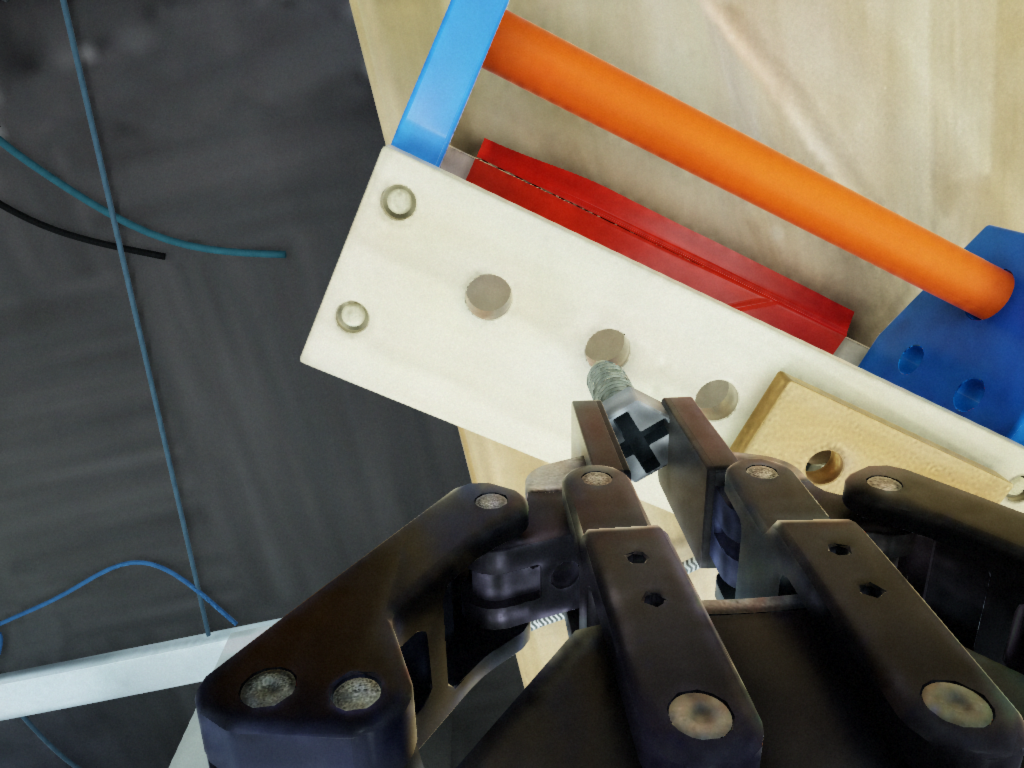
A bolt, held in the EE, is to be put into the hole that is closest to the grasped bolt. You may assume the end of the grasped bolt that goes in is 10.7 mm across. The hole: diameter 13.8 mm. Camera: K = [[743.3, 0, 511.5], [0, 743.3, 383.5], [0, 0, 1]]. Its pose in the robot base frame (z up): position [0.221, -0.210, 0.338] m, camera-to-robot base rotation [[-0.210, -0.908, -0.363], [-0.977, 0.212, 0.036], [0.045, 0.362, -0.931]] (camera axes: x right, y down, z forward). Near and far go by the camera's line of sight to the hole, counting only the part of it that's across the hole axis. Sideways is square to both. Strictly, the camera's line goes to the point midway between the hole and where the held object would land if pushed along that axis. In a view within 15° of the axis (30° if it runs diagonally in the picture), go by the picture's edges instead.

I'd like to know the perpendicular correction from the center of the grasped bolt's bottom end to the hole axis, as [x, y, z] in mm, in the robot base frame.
[-1.2, -4.6, 0.0]

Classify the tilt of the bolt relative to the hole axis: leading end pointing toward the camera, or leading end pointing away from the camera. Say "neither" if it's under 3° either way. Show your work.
Leading end at [602, 371]
50 mm back along its center line: [636, 440]
If it were straight, that would be at [637, 449]
The difference has a component of 8.2 px toward the camera
At about 3.98 px/mm, that's 8.2 / 3.98 = 2.1 mm
Its rear end leans asin(2.1 / 50) = 2° that way, so its leading end points away from the camera
Answer: neither

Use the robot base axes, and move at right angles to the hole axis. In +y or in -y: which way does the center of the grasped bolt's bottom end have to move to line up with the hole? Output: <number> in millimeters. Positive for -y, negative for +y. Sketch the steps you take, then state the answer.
Move right ≈ 4.1 mm, along [0.25, -0.97, 0.00]
Move away from the camera ≈ 2.3 mm, along [-0.97, -0.25, 0.00]
y: 4.1 × -0.97 + 2.3 × -0.25 = -4.6 mm
Answer: 4.6

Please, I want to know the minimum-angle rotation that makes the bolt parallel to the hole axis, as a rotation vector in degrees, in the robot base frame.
[0, -2, 0]

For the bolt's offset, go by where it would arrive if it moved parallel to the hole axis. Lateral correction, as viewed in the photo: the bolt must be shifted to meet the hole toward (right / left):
Right

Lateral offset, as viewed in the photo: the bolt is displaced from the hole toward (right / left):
Left

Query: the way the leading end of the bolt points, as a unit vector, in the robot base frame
[-0.04, 0.00, -1.00]

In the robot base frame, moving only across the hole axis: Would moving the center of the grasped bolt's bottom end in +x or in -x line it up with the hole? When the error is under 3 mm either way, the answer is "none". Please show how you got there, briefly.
Move right ≈ 4.1 mm, along [0.25, -0.97, 0.00]
Move away from the camera ≈ 2.3 mm, along [-0.97, -0.25, 0.00]
x: 4.1 × 0.25 + 2.3 × -0.97 = -1.2 mm
Answer: none

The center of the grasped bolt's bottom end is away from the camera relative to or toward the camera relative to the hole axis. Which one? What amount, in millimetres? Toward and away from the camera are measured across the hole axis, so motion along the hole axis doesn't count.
toward, 2.3 mm
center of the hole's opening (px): [607, 350]
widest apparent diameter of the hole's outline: 46 px
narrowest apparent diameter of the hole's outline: 42 px
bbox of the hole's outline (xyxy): [585, 329, 630, 372]
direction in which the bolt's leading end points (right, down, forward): [-0.03, -0.32, 0.95]
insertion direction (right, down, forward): [-0.04, -0.36, 0.93]
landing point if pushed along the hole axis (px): [592, 350]
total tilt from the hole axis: 2°
